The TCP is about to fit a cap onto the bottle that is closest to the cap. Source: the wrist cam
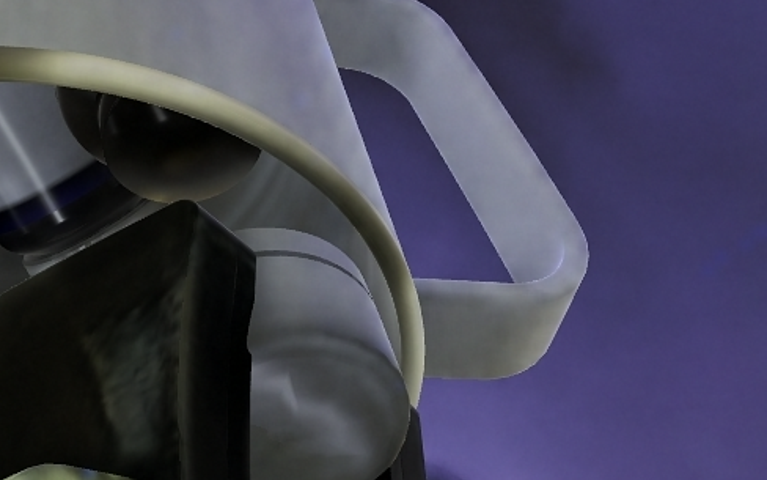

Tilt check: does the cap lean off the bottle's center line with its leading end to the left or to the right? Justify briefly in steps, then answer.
Leading end at (244, 328)
10 mm back along its center line: (270, 412)
If it were straight, that would be at (264, 419)
The difference has a component of 7.7 px to the right
At about 12.93 px/mm, that's 7.7 / 12.93 = 0.6 mm
Its rear end leans asin(0.6 / 10) = 3° that way, so its leading end points to the left
=> Left

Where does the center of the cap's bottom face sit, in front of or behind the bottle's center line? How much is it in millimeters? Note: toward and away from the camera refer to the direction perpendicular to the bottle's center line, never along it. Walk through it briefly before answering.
Leading end at (244, 328), bottle at (184, 141)
Gap along the axis ≈ 28.4 mm
Pushed straight on, it lands at (199, 123)
Its miss has a component of 14.1 px toward the viewer
Scale that way ≈ 8.12 px/mm
Offset = 14.1 / 8.12 = 1.7 mm
=> 1.7 mm in front

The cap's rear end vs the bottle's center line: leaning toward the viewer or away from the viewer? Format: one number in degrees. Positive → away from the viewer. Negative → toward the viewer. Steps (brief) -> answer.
If it were straight, the cap would be seen about 46° from end-on
It's seen about 43° from end-on
Its rear end leans 46 - 43 = 3° toward the viewer, so its leading end points away from the viewer
=> -3

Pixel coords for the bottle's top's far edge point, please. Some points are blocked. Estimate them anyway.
(197, 202)

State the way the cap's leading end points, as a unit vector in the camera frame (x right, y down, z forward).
[-0.25, -0.61, 0.75]

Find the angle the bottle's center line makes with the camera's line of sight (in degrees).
38

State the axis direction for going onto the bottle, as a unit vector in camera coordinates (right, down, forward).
[-0.19, -0.66, 0.72]

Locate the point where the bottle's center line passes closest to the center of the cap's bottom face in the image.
(226, 347)
